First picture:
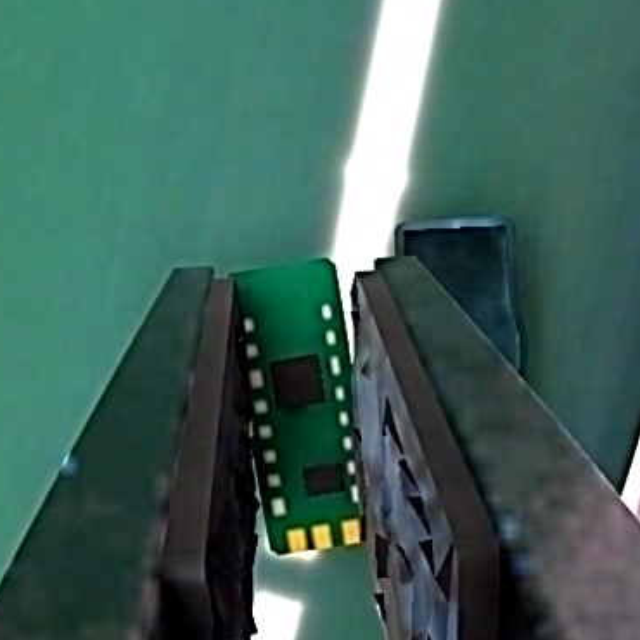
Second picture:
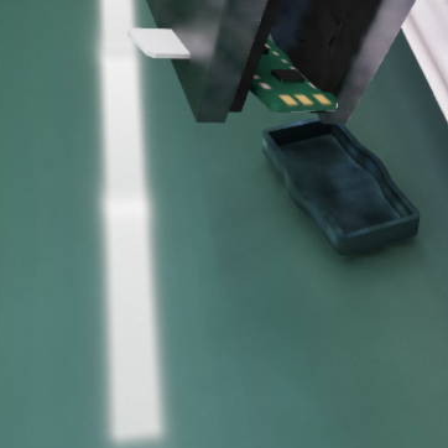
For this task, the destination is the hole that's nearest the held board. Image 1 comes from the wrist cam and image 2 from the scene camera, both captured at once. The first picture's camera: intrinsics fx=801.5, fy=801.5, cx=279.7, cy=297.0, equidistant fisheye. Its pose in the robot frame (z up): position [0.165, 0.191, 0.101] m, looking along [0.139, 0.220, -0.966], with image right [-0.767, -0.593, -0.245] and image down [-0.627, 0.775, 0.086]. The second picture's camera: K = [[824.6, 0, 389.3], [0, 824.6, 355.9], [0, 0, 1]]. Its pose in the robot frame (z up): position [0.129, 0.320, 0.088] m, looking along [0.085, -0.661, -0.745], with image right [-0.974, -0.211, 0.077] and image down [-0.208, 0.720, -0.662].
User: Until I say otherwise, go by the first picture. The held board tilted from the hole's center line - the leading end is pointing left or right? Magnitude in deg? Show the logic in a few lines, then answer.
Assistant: Leading end at (302, 409)
10 mm back along its center line: (305, 428)
If it were straight, that would be at (276, 434)
The difference has a component of 28.2 px right
At about 11.3 px/mm, that's 28.2 / 11.3 = 2.5 mm
Its back end leans asin(2.5 / 10) = 14° that way, so its leading end points left
=> Left, 14 deg
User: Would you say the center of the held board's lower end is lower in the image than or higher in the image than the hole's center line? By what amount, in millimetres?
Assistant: Lower, 2.4 mm
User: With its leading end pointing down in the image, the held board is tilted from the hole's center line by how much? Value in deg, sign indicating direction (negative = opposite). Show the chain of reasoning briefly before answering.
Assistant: Leading end at (302, 409)
10 mm back along its center line: (305, 428)
If it were straight, that would be at (276, 434)
The difference has a component of 6.3 px up in the image
At about 11.16 px/mm, that's 6.3 / 11.16 = 0.6 mm
Its back end leans asin(0.6 / 10) = 3° that way, so its leading end points down in the image
=> 3
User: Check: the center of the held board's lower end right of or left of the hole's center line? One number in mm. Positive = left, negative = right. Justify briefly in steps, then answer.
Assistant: Leading end at (302, 409), hole at (460, 352)
Gap along the axis ≈ 23.9 mm
Pushed straight in, it lands at (343, 367)
Its miss has a component of 116.8 px left
Scale that way ≈ 7.91 px/mm
Offset = 116.8 / 7.91 = 14.8 mm
=> 14.8
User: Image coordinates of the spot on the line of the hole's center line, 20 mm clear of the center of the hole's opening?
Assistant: (455, 383)
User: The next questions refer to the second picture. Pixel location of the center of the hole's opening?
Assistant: (337, 171)
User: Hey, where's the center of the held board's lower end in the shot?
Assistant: (255, 64)
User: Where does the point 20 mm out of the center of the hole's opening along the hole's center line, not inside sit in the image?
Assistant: (341, 65)
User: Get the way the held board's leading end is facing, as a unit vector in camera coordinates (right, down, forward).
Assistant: [-0.27, 0.75, 0.60]
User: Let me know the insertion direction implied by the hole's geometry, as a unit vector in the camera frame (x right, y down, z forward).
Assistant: [-0.08, 0.66, 0.75]
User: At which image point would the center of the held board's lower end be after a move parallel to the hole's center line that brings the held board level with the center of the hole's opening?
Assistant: (261, 198)
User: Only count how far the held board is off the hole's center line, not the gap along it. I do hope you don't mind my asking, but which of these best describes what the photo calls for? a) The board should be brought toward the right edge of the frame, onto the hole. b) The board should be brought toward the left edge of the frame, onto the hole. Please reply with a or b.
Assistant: a
